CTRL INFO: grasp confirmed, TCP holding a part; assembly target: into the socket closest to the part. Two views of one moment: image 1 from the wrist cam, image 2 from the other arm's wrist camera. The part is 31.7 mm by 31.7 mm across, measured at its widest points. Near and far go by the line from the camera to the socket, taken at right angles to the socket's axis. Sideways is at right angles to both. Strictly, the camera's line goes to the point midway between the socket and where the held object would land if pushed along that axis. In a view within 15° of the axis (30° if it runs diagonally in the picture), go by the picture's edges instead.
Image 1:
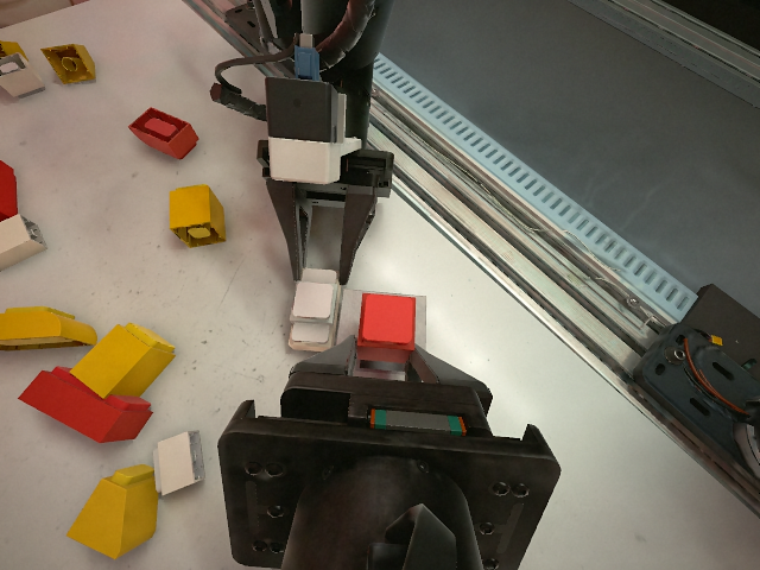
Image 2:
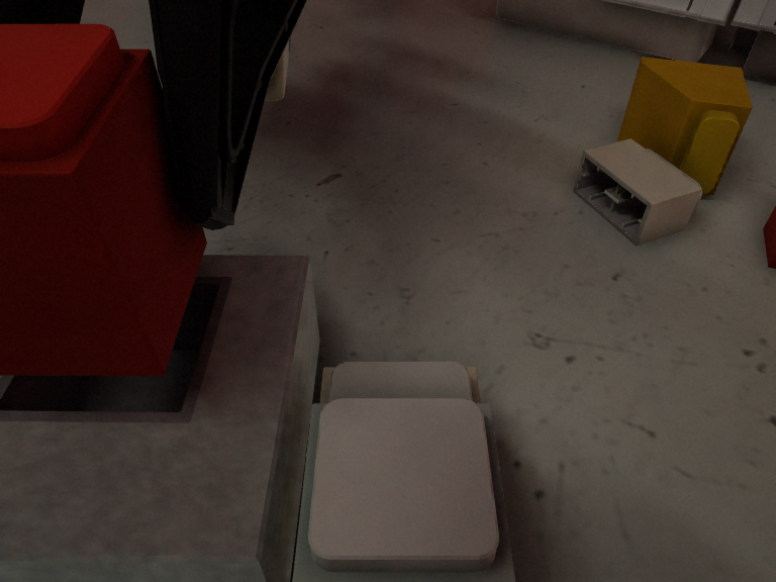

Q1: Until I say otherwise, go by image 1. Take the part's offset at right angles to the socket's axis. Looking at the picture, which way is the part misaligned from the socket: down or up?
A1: Up
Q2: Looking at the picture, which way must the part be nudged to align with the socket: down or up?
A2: Down
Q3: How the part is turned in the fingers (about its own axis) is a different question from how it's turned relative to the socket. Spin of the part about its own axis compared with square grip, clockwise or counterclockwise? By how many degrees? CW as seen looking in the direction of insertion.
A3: 0°
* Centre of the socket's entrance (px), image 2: (118,340)
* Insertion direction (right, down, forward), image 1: [-0.05, 0.39, 0.92]
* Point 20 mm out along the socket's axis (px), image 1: (385,340)
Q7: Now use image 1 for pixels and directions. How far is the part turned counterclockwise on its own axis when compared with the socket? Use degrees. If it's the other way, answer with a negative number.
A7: 0
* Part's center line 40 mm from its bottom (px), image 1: (387,319)
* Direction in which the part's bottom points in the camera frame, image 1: [-0.06, 0.42, 0.91]
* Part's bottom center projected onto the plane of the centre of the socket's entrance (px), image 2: (121,352)
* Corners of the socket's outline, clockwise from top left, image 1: (363,322), (407,326), (405,371), (358,367)
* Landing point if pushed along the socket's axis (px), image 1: (381,342)
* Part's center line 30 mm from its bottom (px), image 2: (23,156)
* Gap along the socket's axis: 13.4 mm
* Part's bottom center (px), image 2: (98,302)
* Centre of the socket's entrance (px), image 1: (383,346)
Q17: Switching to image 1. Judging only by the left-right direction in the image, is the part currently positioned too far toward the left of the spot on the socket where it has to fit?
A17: Yes
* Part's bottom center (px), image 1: (383,338)
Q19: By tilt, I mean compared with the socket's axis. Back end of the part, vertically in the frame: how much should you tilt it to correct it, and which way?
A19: 2°, down
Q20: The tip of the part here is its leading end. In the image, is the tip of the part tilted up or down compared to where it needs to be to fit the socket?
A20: down
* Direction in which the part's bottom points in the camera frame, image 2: [0.01, 0.70, 0.72]
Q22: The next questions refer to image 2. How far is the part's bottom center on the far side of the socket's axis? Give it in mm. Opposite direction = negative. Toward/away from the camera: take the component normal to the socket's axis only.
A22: -3.3
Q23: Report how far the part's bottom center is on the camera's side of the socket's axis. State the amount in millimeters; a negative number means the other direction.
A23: 3.3
